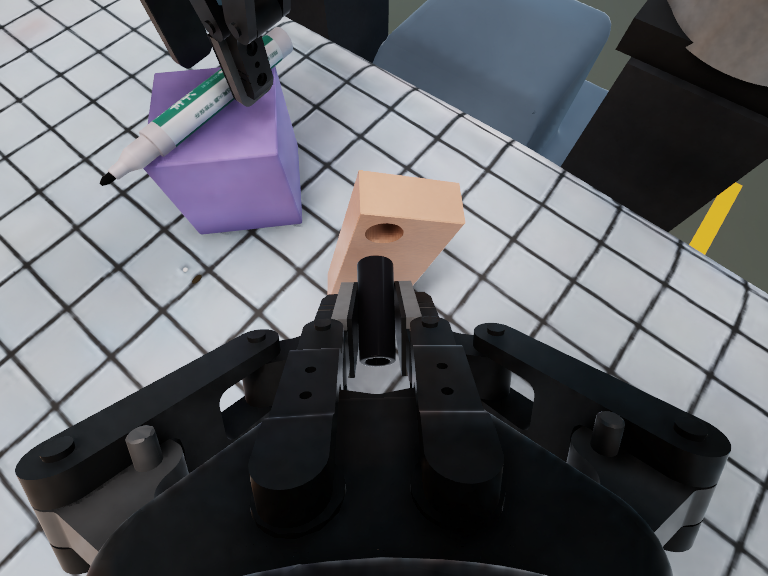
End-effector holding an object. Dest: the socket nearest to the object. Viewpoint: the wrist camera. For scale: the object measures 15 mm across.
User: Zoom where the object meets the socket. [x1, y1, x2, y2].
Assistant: [260, 190, 510, 440]
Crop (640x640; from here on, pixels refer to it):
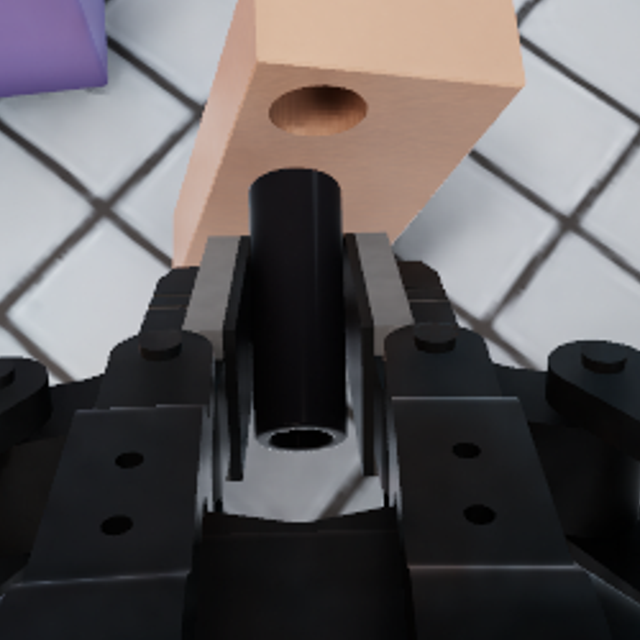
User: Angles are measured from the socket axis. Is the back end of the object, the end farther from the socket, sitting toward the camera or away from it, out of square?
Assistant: Toward the camera
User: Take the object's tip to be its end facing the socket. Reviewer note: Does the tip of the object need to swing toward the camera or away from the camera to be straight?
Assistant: The tip needs to swing 6° toward the camera.
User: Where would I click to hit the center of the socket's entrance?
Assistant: (318, 111)
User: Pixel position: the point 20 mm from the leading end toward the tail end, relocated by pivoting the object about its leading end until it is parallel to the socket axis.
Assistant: (300, 308)
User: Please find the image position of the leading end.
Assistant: (294, 191)
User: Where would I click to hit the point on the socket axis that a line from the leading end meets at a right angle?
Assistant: (322, 178)
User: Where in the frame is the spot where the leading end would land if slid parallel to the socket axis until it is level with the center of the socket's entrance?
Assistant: (291, 126)
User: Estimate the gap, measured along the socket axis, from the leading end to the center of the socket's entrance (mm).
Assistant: 12
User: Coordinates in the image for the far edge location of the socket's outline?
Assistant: (318, 136)
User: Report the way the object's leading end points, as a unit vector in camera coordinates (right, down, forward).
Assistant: [-0.03, -0.88, 0.47]
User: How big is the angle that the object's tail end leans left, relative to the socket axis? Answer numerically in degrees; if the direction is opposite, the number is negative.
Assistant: +1
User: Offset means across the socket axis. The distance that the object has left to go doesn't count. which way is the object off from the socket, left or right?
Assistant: left
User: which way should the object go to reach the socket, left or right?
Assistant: right
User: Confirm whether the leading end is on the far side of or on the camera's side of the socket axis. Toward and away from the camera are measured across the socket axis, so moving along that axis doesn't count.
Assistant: far side
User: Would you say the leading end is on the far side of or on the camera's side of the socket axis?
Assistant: far side
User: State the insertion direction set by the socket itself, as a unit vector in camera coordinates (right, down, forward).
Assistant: [-0.05, -0.92, 0.38]
